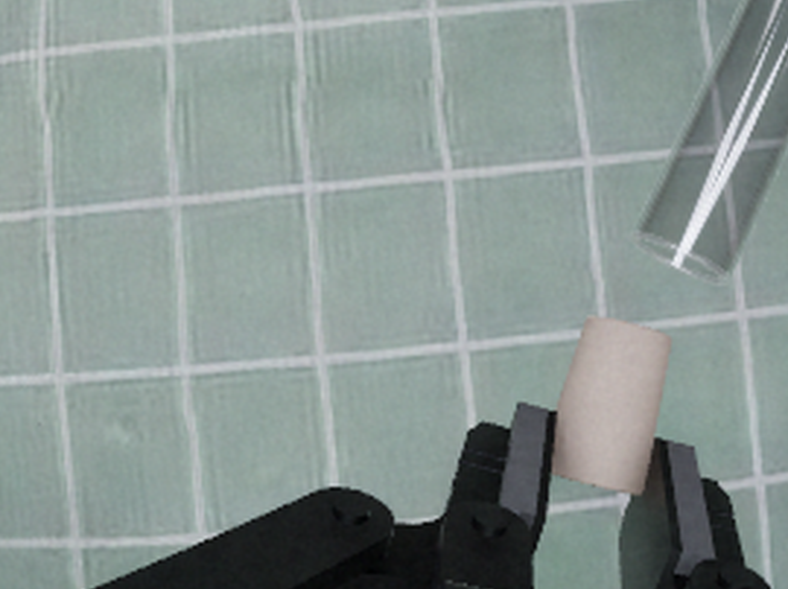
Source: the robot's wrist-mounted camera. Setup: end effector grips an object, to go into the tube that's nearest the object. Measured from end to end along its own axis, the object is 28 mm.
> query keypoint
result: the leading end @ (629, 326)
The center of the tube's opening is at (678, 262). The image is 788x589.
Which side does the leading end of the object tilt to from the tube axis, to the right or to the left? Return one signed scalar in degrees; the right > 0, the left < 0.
-11.4
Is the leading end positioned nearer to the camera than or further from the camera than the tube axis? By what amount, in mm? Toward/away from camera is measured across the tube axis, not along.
Hard to tell from this view: somewhere between 13 mm nearer and 1 mm further. A closer look or another angle would help.
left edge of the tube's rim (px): (634, 241)
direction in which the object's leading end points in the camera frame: [0.26, -0.94, 0.22]
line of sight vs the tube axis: 80.8°
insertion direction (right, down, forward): [0.44, -0.88, 0.18]
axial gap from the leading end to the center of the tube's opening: 14 mm
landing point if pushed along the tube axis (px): (664, 253)
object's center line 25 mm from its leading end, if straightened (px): (565, 456)
